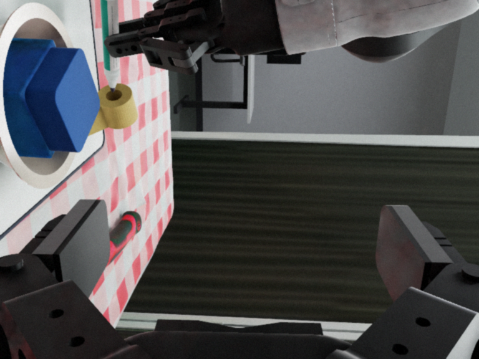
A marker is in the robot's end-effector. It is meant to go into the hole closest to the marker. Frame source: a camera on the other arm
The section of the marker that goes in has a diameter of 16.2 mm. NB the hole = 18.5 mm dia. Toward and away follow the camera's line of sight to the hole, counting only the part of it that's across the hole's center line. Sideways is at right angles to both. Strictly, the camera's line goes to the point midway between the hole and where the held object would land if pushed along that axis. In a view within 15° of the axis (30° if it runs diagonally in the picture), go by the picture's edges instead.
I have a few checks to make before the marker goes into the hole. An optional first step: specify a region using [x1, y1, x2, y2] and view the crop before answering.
[60, 30, 160, 130]
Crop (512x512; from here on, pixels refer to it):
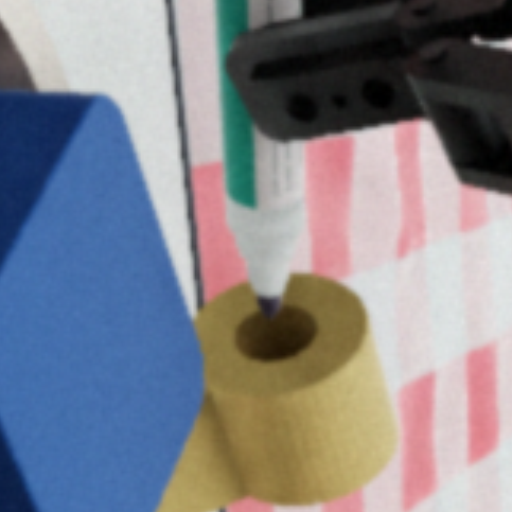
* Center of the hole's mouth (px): (275, 333)
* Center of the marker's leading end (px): (269, 317)
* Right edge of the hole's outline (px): (316, 322)
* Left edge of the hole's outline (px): (234, 344)
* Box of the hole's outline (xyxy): [233, 305, 317, 361]
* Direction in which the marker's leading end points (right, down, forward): [-0.18, 0.63, 0.76]
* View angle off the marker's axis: 49 degrees
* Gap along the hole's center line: 4.8 mm
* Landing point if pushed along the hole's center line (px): (274, 334)
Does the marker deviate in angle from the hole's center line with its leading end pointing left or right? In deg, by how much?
Left, 12 degrees
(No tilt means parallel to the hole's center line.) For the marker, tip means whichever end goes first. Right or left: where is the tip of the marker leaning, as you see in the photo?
left
